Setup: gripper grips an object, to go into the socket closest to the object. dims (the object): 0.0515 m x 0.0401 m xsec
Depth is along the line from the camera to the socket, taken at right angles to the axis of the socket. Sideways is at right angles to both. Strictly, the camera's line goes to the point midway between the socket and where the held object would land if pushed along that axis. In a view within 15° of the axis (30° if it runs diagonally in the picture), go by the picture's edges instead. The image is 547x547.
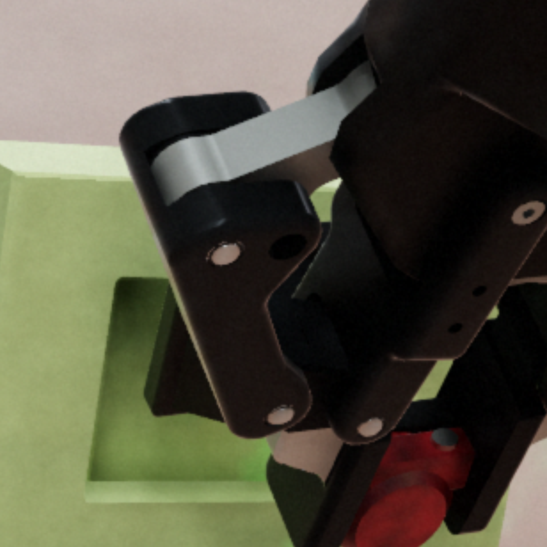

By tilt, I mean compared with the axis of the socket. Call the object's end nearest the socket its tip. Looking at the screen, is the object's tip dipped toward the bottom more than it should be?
No

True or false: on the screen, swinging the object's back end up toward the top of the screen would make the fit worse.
False

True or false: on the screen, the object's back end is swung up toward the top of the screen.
False

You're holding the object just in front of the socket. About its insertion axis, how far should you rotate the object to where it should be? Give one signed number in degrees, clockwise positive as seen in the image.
+10°

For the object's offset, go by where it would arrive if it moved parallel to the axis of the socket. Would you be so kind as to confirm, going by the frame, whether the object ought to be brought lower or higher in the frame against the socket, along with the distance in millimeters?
Lower, 20.3 mm

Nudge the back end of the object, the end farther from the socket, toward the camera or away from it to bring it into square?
Toward the camera

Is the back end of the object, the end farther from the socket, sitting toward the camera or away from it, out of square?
Away from it

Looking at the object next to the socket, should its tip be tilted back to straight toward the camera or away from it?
Its tip should be tilted back away from the camera.
